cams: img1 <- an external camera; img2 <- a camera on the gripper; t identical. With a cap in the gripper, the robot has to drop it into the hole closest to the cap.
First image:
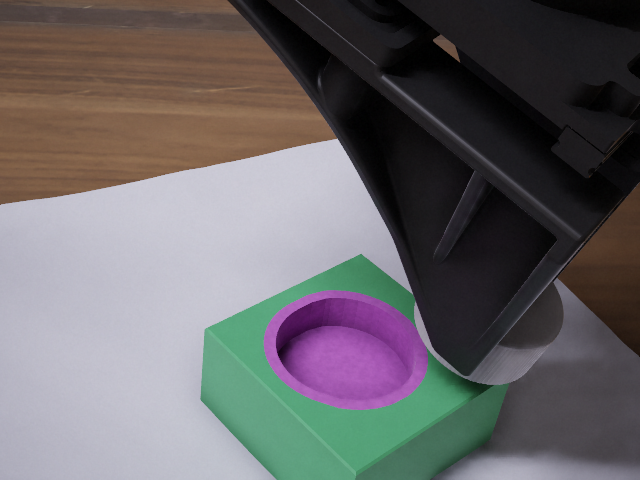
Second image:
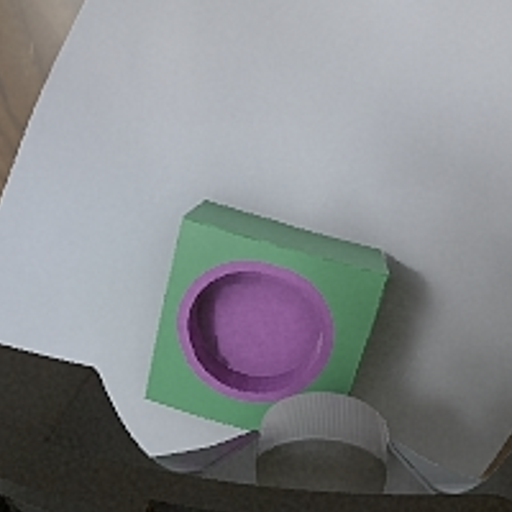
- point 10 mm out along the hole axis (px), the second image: (249,348)
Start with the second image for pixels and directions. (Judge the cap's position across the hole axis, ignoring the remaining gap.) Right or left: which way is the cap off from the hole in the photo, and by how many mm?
Right, 25 mm
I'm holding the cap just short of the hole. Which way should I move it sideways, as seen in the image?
Left.
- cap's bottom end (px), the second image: (326,434)
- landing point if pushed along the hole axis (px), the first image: (470,352)
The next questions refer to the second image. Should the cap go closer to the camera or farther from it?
Closer
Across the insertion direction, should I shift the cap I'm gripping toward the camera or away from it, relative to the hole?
I should shift it toward the camera.
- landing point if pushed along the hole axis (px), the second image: (326,418)
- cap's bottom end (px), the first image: (477,329)
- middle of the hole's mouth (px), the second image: (254,334)
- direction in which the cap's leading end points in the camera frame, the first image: [-0.31, 0.62, 0.72]
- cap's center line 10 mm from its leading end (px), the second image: (325,459)
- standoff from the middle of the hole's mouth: 9 mm
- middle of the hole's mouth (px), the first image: (346,346)
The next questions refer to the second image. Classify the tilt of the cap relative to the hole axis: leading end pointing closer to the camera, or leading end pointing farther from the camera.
closer
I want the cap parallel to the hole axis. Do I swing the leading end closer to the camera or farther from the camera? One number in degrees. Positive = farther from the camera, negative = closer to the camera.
+15
